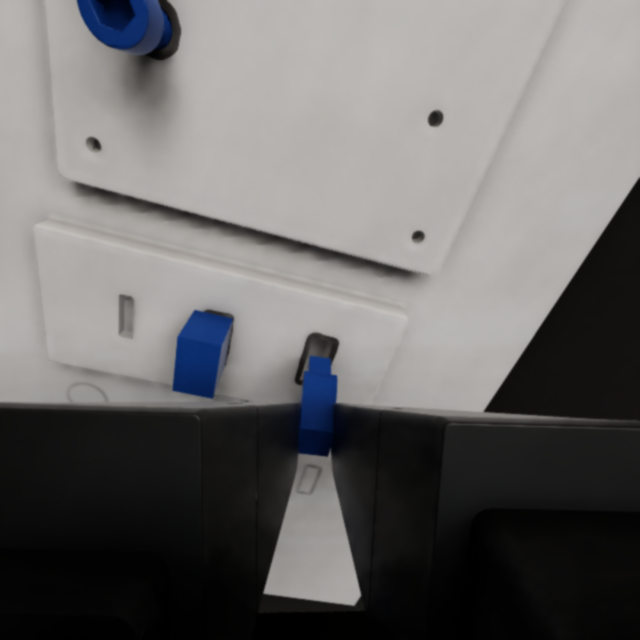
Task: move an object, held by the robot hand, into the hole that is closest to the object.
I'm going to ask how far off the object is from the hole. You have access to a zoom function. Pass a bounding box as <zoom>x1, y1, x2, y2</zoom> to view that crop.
<zoom>240, 310, 390, 460</zoom>
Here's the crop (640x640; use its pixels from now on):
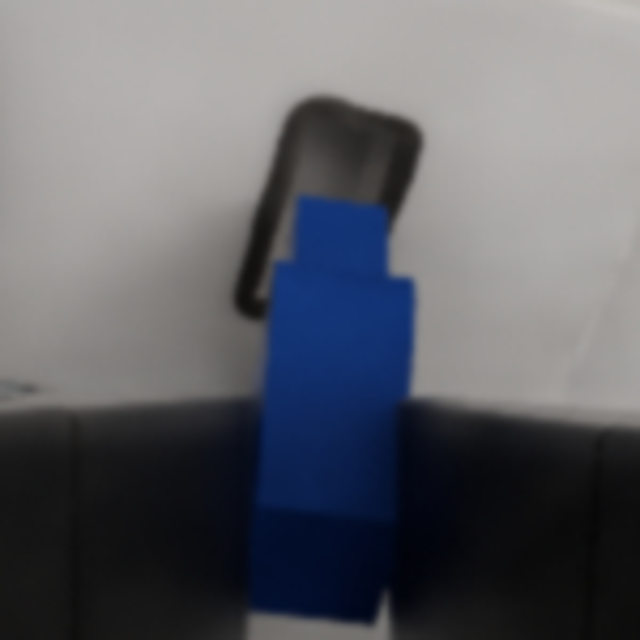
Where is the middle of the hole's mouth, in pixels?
[325, 222]
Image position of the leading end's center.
[322, 295]
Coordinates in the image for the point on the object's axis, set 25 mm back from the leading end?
[317, 549]
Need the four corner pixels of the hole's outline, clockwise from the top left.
[312, 115], [402, 137], [338, 320], [253, 302]
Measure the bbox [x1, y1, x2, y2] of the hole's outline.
[253, 115, 402, 320]
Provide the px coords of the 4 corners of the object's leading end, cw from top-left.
[297, 194], [386, 206], [345, 387], [262, 377]
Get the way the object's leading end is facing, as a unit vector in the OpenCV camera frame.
[0.00, -0.51, 0.86]
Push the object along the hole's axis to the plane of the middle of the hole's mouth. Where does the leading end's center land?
[323, 228]
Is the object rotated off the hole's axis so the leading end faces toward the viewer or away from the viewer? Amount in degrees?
Toward, 1°
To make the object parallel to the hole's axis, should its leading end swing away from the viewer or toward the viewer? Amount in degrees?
Away, 1°
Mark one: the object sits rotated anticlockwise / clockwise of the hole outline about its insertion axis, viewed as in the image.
anticlockwise
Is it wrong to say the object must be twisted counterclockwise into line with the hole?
Yes
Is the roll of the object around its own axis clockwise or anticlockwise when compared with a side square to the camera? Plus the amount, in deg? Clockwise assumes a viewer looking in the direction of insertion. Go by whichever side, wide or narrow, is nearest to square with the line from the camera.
Clockwise, 8°
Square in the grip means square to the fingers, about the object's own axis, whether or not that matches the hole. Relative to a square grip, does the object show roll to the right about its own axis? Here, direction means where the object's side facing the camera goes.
Yes
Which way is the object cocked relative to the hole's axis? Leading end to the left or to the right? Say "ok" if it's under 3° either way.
ok
